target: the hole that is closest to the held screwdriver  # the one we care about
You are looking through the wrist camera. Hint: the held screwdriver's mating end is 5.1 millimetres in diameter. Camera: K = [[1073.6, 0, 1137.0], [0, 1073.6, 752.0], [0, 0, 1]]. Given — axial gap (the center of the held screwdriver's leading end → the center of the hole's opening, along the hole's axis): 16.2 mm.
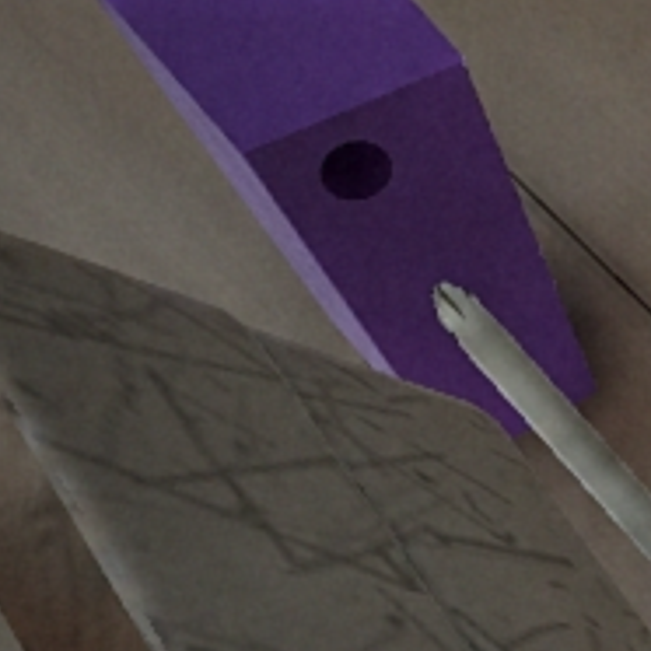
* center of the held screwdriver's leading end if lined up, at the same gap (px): (442, 269)
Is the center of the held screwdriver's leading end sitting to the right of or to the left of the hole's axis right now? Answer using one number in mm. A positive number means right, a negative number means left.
-1.8
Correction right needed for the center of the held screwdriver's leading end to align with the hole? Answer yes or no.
yes
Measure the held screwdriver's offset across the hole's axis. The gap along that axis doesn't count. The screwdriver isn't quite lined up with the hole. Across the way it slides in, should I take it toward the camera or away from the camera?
toward
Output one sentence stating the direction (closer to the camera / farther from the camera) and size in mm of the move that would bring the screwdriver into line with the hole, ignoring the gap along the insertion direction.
Move it 1.9 mm closer to the camera.
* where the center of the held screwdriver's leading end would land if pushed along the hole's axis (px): (353, 190)
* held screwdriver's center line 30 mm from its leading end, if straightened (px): (597, 469)
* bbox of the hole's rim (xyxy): [320, 140, 391, 200]
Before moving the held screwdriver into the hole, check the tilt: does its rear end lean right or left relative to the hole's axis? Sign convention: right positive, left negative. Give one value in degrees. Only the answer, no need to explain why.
0.2
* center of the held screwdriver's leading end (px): (438, 287)
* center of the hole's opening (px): (356, 171)
